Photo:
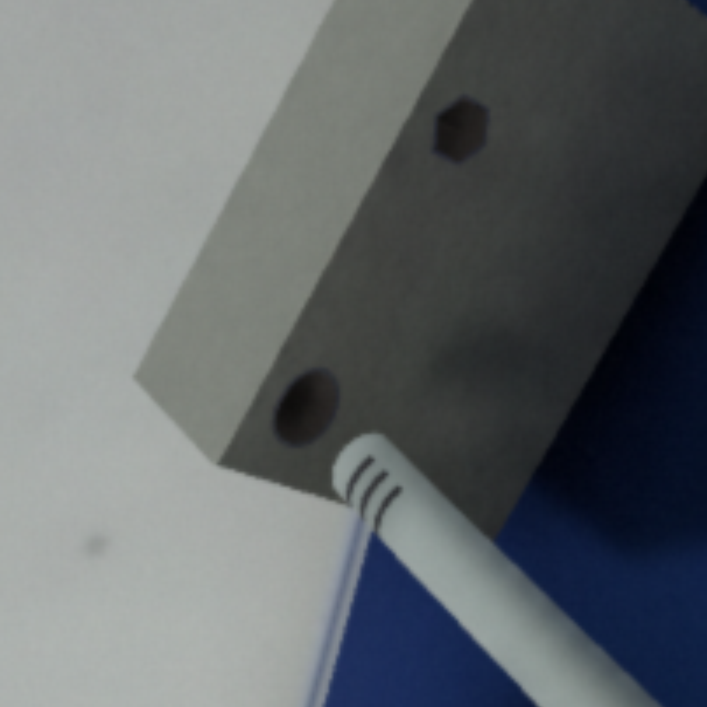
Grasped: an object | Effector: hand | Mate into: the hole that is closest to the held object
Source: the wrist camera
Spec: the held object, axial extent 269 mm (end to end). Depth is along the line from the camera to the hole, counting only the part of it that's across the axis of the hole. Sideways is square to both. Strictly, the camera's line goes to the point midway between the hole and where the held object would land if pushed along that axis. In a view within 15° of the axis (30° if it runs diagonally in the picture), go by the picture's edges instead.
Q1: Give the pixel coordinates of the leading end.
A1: (355, 459)
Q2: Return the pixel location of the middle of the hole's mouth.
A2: (307, 408)
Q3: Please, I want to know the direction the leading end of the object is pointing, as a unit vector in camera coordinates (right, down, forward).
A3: [-0.59, -0.48, 0.64]
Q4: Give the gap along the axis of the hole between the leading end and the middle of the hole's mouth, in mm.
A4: 17.9
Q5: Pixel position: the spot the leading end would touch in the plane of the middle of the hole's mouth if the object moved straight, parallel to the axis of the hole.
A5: (277, 386)
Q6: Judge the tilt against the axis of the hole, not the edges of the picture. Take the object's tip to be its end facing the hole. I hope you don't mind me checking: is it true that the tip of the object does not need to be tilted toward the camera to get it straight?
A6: Yes
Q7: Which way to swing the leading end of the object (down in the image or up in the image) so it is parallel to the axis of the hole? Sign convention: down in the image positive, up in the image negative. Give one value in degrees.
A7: 1
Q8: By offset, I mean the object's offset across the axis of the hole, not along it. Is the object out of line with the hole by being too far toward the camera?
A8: Yes
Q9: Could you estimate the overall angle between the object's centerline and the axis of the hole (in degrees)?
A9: 7
